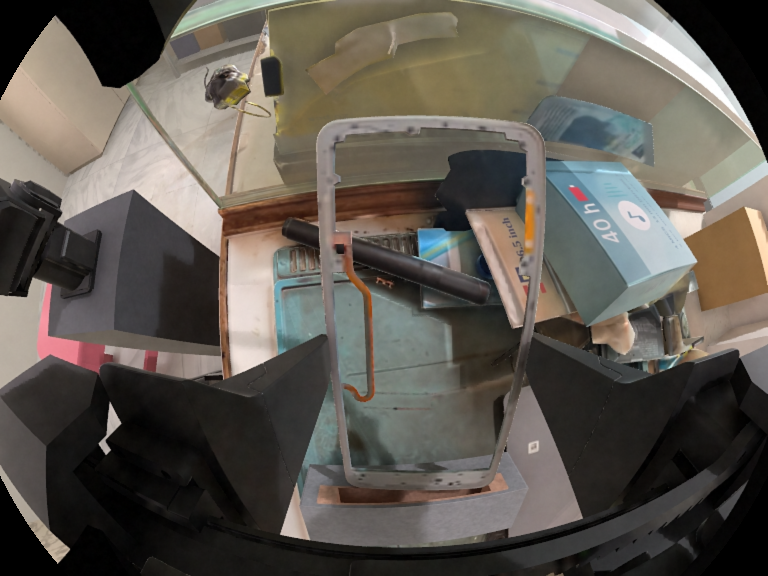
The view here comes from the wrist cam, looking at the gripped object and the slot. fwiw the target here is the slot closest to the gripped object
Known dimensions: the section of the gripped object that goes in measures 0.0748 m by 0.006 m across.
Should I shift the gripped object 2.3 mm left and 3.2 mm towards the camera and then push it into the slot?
Not yet. Swing the gripped object's back end 5.2 deg away from the camera, pivoting on its leading end. Roll it 6.9 deg counterclockwise, as seen from its back end. Then make that move, and guide it straight in.
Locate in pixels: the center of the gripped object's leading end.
[420, 486]
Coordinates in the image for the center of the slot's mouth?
[414, 493]
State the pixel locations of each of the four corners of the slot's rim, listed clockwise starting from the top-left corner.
[338, 487], [485, 477], [491, 490], [336, 502]
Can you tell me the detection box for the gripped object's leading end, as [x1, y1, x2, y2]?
[353, 478, 485, 487]
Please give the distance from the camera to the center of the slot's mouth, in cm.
16.4 cm
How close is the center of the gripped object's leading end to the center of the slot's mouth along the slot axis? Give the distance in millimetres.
2.6 mm
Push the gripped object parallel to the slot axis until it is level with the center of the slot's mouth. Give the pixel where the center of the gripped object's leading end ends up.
[419, 489]
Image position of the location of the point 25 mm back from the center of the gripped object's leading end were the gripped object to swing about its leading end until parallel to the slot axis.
[423, 453]
